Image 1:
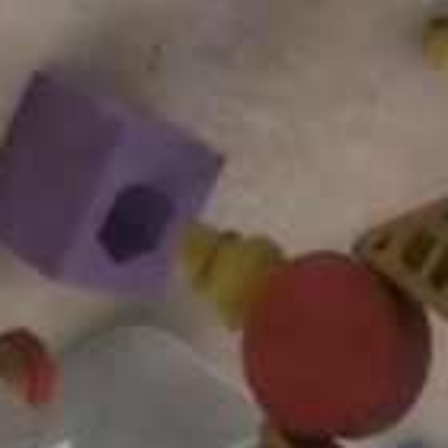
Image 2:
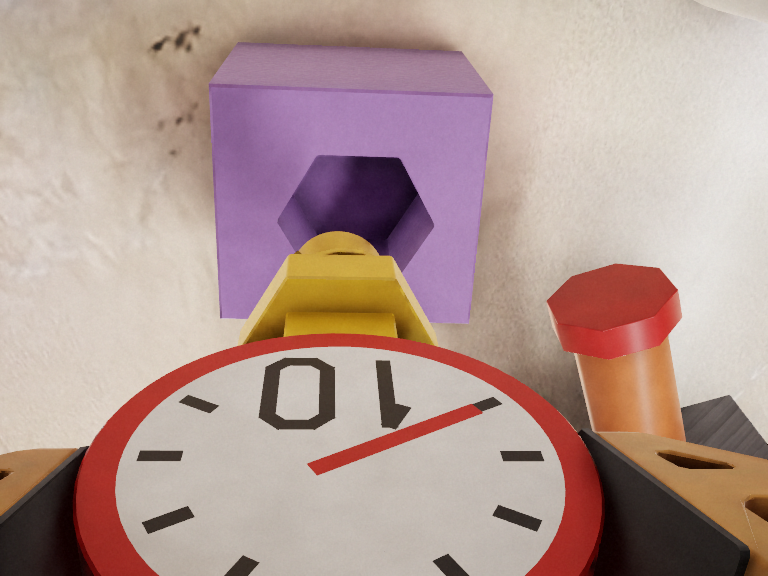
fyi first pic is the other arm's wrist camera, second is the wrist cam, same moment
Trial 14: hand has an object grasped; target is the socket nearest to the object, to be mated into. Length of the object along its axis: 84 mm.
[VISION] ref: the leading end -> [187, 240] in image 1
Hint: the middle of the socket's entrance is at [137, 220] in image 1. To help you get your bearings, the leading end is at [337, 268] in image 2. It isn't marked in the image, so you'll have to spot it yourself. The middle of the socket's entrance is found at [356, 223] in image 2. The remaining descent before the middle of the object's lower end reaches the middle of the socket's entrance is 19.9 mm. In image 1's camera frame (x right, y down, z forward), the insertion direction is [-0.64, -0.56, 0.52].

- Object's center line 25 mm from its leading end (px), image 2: [339, 344]
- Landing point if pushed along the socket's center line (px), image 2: [338, 224]

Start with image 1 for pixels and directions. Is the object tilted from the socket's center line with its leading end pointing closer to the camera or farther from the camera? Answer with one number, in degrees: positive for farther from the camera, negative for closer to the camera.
-1

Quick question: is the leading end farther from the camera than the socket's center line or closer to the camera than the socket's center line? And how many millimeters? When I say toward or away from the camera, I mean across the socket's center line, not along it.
1.0 mm closer

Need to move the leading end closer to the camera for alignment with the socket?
No

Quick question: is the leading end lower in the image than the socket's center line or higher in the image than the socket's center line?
Higher

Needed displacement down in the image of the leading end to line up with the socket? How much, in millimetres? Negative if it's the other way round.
3.2
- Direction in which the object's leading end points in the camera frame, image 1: [-0.64, -0.57, 0.51]
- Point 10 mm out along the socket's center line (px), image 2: [357, 244]
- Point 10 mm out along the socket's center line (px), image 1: [159, 235]
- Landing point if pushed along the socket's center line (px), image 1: [141, 210]
